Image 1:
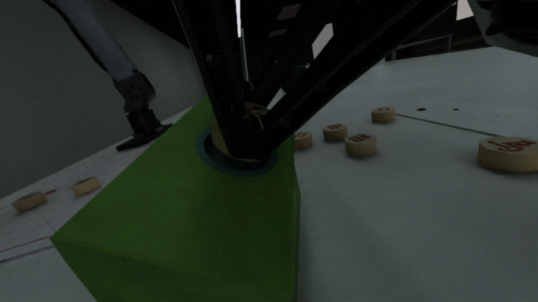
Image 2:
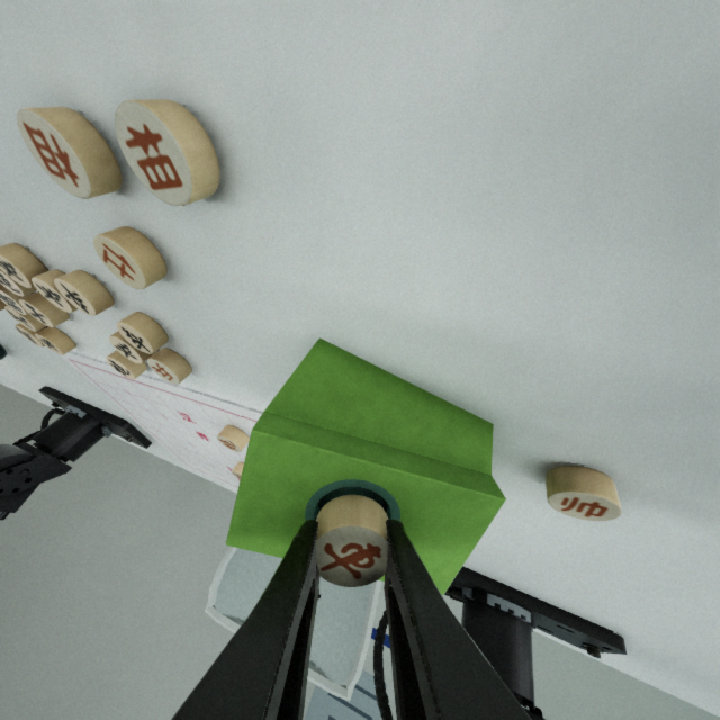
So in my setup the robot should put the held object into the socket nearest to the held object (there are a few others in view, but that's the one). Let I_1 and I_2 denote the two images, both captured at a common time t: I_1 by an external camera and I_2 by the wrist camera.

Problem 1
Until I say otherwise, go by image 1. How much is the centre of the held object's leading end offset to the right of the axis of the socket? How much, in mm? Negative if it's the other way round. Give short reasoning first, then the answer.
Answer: Leading end at (242, 141), socket at (238, 147)
Gap along the axis ≈ 2.8 mm
Pushed straight in, it lands at (241, 147)
Its miss has a component of 2.3 px to the right
Scale that way ≈ 2.47 px/mm
Offset = 2.3 / 2.47 = 0.9 mm
=> 0.9
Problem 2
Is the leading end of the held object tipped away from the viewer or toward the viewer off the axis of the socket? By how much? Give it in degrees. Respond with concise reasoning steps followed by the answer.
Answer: If it were straight, the held object would be seen about 55° from end-on
It's seen about 55° from end-on
Its tail end leans 55 - 55 = 0°
=> 0 degrees
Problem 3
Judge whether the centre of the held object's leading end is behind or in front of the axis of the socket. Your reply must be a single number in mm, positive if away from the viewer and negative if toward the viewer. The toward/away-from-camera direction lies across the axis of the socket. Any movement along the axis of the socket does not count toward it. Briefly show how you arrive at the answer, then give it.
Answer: Image 1: leading end at (242, 141), socket at (238, 147)
Image 2: leading end at (352, 522), socket at (352, 517)
Let g be the gap along the axis, d the offset away from image 1's camera, and s the offset to the right in image 1
s ≈ 0.9 mm
In image 1 it looks 2.4 mm out along the axis: 0.81 g + 0.59 d = 2.4
In image 2 it looks 0.0 mm across the axis (right is positive): -0.98 d + 0.18 s = 0.0
Solving: g = 2.8 mm, d = 0.2 mm
=> 0.2
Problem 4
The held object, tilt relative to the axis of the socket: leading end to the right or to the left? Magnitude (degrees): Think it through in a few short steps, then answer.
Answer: Leading end at (242, 141)
10 mm back along its center line: (248, 120)
If it were straight, that would be at (247, 120)
The difference has a component of 1.2 px to the right
At about 2.71 px/mm, that's 1.2 / 2.71 = 0.4 mm
Its tail end leans asin(0.4 / 10) = 2° that way, so its leading end points to the left
=> Left, 2 degrees
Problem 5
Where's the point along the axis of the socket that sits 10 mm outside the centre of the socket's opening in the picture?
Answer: (243, 126)
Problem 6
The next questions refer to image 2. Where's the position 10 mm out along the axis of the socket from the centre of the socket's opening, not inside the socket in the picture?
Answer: (351, 545)
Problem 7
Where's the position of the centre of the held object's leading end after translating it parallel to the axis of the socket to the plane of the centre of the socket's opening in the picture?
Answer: (352, 515)
